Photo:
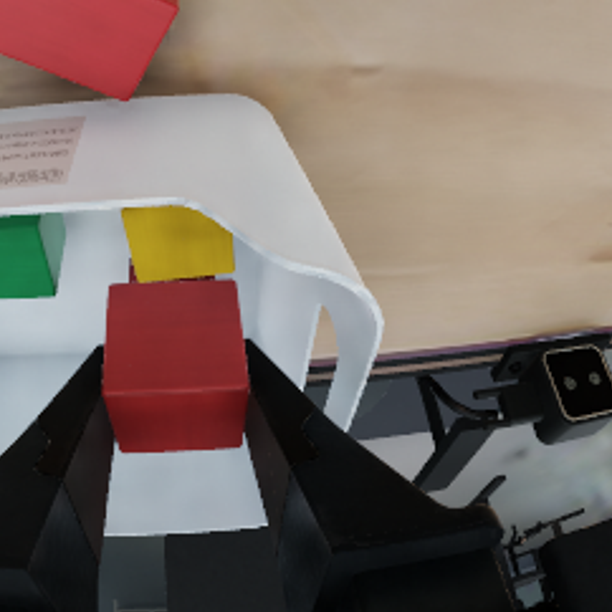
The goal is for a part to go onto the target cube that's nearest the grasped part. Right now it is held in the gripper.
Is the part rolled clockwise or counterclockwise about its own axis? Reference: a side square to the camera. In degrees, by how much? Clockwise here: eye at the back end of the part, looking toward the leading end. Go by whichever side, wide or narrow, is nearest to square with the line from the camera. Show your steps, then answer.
Across its leading end, its midline runs from (114, 320) to (233, 315)
Square to the camera, that would run from (114, 320) to (233, 316)
So it's rolled about 1° counterclockwise
Answer: counterclockwise, 1°
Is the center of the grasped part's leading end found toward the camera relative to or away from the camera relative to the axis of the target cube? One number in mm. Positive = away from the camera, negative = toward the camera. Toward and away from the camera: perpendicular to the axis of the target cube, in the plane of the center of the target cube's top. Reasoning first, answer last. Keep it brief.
Leading end at (174, 318), target cube at (180, 243)
Gap along the axis ≈ 27.4 mm
Pushed straight on, it lands at (172, 243)
Its miss has a component of 0.2 px toward the camera
Scale that way ≈ 2.56 px/mm
Offset = 0.2 / 2.56 = 0.1 mm
Answer: -0.1
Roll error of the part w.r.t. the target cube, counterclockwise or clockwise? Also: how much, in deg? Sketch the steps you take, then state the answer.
Across its leading end, its midline runs from (114, 320) to (233, 315)
Matched to the target cube, that would run from (115, 324) to (233, 312)
So it's rolled about 5° clockwise
Answer: clockwise, 5°
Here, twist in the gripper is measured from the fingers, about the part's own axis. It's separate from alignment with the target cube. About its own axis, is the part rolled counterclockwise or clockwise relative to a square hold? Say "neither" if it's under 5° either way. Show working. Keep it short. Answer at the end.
Across its leading end, its midline runs from (114, 320) to (233, 315)
Square in the fingers, that would run from (115, 321) to (233, 315)
So it's rolled about 1° clockwise
Answer: neither
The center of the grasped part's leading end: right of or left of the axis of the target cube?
left
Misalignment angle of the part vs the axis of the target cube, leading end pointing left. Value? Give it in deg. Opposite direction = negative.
0
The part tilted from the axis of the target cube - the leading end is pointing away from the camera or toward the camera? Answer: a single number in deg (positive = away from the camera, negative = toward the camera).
-2
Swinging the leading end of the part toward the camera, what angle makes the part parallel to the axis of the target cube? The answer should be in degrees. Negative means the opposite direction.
-2
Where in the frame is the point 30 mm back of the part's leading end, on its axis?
(178, 425)
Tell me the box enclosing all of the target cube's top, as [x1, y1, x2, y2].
[118, 196, 236, 285]
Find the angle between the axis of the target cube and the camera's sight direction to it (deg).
43°
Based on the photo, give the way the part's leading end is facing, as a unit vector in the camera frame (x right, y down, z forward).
[-0.10, -0.73, 0.67]
